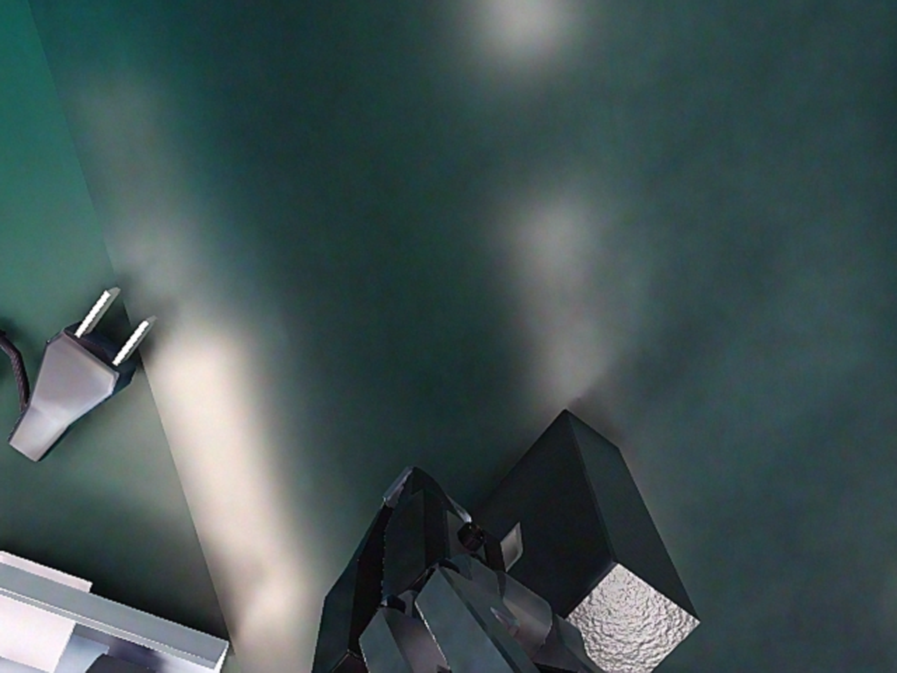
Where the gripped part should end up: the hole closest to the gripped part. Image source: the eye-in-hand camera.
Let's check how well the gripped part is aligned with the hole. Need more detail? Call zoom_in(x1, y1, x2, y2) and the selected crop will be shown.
zoom_in(350, 440, 560, 650)
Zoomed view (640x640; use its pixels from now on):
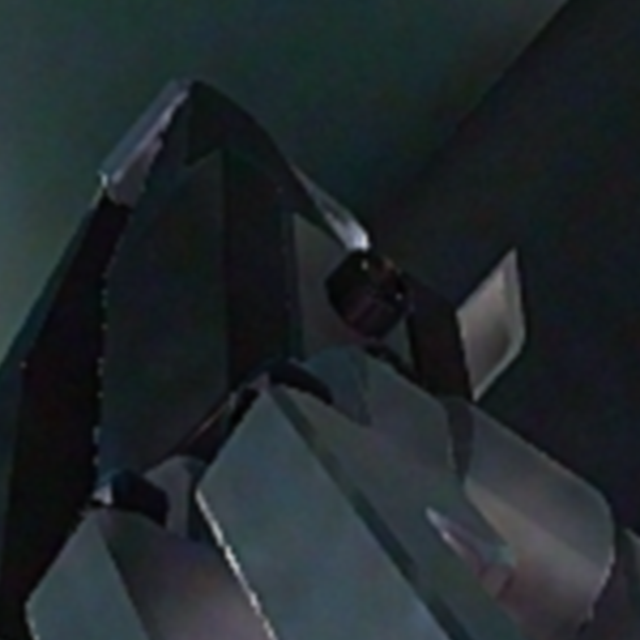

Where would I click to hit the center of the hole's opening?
(450, 371)

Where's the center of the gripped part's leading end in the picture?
(324, 280)

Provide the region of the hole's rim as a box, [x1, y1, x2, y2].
[394, 269, 511, 478]

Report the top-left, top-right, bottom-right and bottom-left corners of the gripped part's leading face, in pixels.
(357, 218), (373, 241), (290, 345), (277, 318)

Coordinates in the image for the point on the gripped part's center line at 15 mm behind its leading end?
(184, 165)

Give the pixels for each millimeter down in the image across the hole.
12.4

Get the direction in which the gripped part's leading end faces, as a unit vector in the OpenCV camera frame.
[0.76, 0.64, 0.10]

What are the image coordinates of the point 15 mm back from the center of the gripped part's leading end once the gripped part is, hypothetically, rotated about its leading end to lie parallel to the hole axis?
(176, 176)

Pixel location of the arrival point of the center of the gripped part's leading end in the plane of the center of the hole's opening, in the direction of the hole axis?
(457, 373)

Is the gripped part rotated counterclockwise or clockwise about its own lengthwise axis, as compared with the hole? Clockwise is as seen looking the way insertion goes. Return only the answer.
Counterclockwise

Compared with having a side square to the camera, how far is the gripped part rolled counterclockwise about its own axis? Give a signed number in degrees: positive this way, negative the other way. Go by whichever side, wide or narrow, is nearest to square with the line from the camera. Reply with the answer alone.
-6

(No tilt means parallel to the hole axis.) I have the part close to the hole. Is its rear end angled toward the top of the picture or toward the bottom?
Top

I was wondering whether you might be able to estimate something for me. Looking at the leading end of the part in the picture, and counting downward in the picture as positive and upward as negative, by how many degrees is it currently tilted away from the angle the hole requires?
+4°

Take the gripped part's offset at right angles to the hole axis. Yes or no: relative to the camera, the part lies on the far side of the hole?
No

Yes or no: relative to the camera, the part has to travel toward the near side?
No
